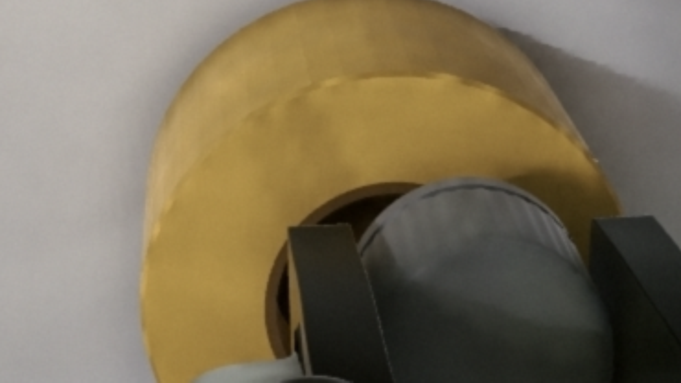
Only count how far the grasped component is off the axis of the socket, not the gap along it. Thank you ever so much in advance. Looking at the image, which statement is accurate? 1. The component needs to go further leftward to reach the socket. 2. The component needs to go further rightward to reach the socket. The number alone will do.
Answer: 1
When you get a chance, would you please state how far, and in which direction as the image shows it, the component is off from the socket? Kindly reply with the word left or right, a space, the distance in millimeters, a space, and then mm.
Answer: right 8.5 mm
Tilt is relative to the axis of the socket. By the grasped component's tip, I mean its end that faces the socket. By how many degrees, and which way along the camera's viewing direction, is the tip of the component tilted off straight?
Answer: 4° away from the camera
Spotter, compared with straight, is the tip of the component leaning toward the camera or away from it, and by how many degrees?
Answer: Away from the camera, 4°
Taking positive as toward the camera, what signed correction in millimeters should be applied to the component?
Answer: -7.2 mm
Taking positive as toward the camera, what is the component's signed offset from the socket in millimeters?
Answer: +7.2 mm
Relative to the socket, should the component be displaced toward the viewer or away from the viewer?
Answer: Away from the viewer
